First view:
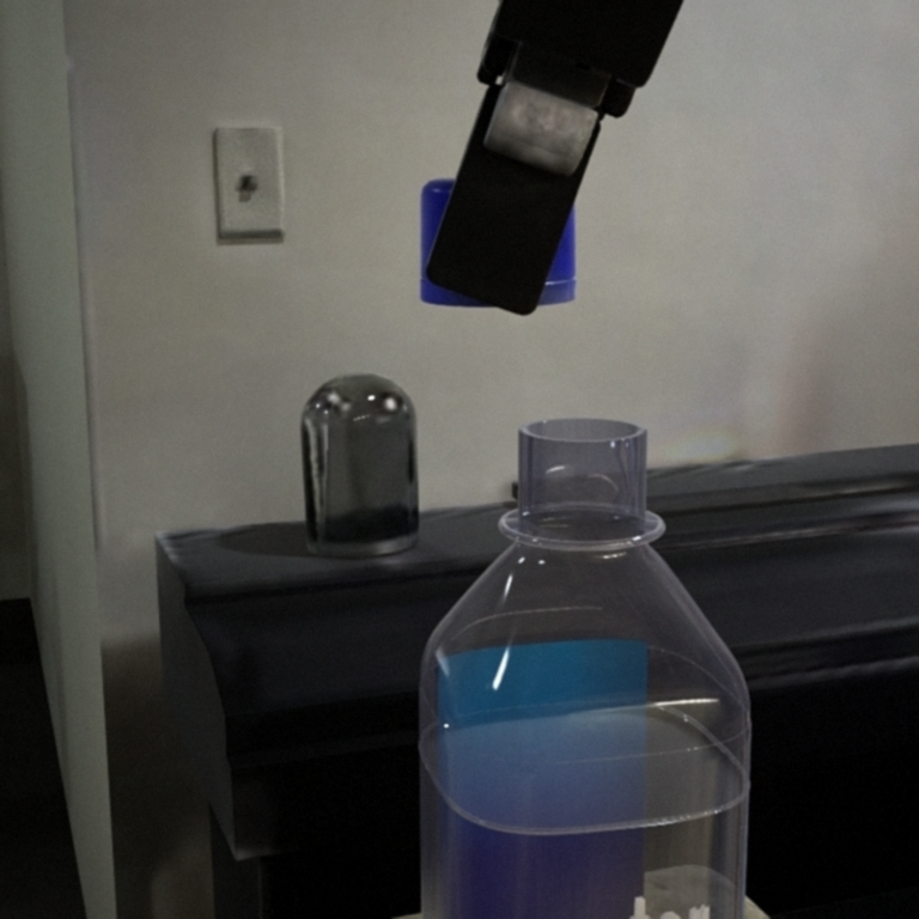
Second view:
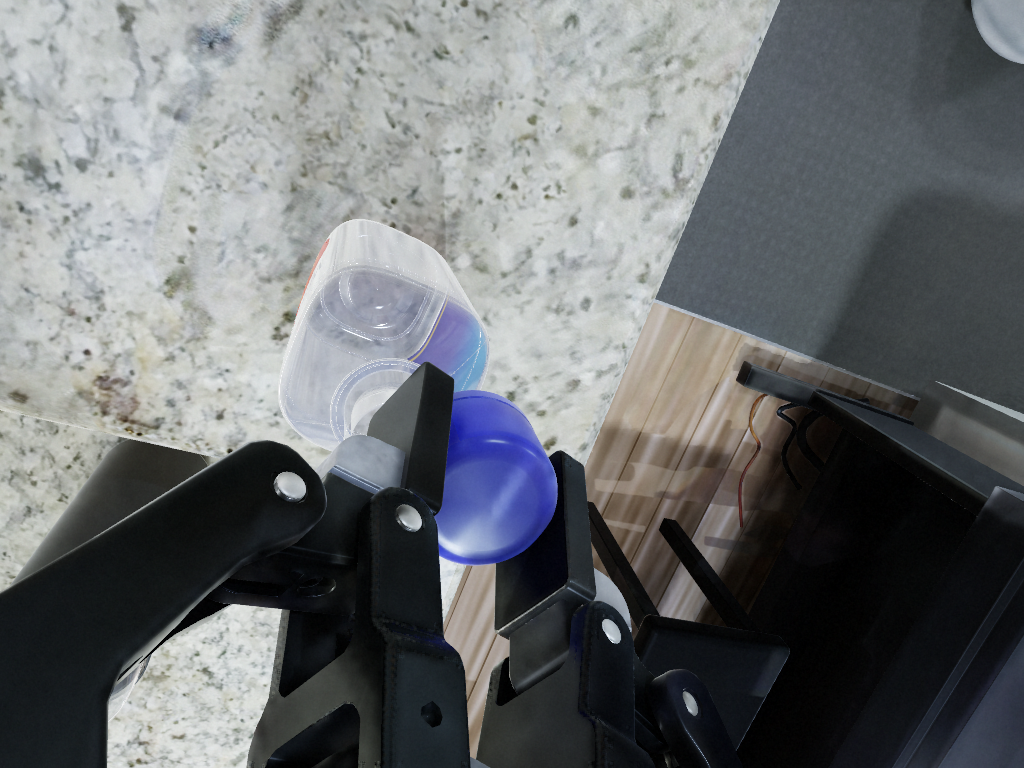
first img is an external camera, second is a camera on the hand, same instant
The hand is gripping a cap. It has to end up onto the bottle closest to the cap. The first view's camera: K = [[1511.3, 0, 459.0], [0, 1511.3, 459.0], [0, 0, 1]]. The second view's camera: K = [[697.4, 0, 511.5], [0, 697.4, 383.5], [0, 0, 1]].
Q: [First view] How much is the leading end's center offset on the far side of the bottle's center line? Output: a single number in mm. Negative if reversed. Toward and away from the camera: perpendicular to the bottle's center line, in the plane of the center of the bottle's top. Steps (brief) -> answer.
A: The first view: leading end at (498, 299), bottle at (582, 429)
The second view: leading end at (468, 453), bottle at (393, 443)
Let g be the gap along the axis, d the offset away from the first view's camera, and s the offset to the right in the first view
s ≈ -16.6 mm
In the first view it looks 25.4 mm out along the axis: 0.98 g + 0.19 d + 0.01 s = 25.4
In the second view it looks 16.1 mm across the axis (right is positive): 0.71 d - 0.7 s = 16.1
Solving: g = 24.9 mm, d = 6.3 mm
Answer: 6.3
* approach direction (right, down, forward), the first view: [0.01, 0.98, 0.21]
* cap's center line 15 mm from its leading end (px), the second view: (479, 485)
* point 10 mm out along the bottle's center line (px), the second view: (395, 461)
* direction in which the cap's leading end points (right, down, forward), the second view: [-0.21, -0.35, 0.91]
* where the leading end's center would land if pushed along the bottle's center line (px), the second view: (454, 410)
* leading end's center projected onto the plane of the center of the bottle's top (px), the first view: (498, 423)
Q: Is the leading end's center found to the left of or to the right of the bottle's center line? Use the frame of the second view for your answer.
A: right
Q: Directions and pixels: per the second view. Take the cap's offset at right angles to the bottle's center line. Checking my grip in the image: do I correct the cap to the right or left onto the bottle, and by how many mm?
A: Left, 16.8 mm
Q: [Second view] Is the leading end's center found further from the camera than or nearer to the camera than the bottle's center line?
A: nearer
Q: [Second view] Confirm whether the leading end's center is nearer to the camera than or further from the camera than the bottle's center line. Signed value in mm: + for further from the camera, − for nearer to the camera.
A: -5.6
